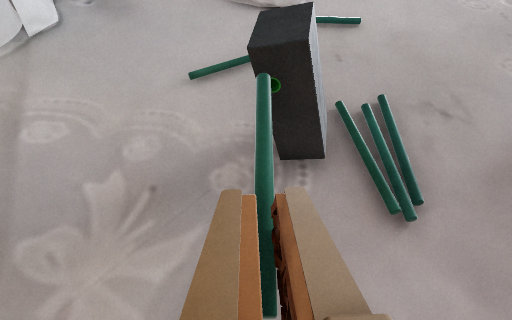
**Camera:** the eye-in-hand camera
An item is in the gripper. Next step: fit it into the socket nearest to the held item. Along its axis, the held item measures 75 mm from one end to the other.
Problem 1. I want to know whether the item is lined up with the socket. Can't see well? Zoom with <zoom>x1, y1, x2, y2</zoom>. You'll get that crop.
<zoom>170, 0, 330, 160</zoom>
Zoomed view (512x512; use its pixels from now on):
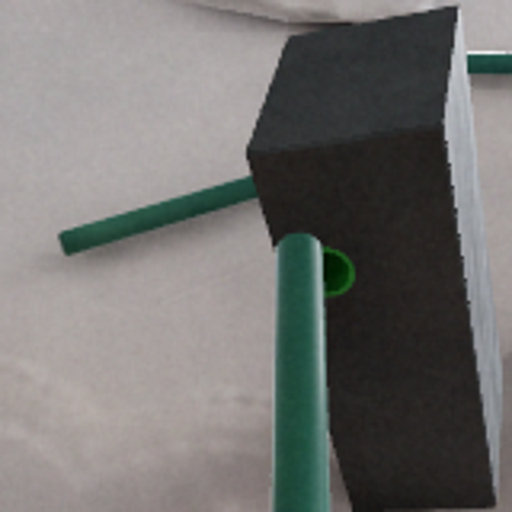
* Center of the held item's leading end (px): (299,249)
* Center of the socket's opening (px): (326,272)
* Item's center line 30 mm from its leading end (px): (300,459)
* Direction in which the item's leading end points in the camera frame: [0.01, -0.79, 0.62]
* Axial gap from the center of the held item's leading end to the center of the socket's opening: 0.0133 m
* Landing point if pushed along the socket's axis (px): (317,182)
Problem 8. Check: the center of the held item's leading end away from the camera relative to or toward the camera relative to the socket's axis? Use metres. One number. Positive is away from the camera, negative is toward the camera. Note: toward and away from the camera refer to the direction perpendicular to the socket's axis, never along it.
-0.0121
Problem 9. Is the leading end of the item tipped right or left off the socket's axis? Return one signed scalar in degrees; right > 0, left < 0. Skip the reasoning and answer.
-10
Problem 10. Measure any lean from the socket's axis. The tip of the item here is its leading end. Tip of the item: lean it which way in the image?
Right
